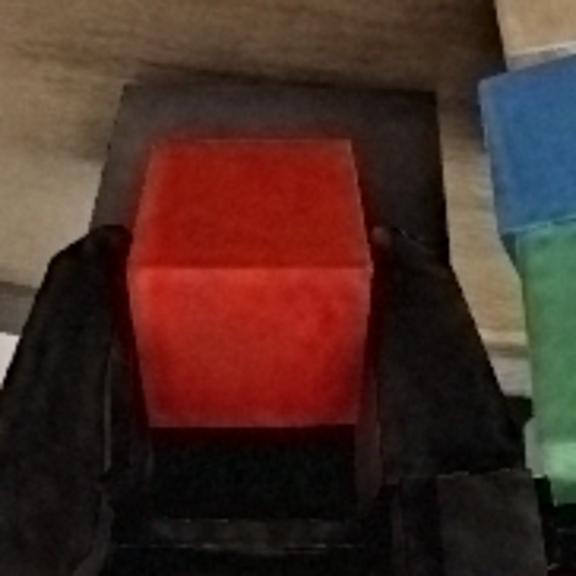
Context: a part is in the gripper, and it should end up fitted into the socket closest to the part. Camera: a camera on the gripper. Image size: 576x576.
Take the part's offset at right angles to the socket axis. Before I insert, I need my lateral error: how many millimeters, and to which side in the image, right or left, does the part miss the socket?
8 mm, right
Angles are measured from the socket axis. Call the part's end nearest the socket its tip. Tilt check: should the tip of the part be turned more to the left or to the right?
right
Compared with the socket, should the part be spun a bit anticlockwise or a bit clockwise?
clockwise
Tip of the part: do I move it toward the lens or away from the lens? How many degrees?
Away from the lens, 19°
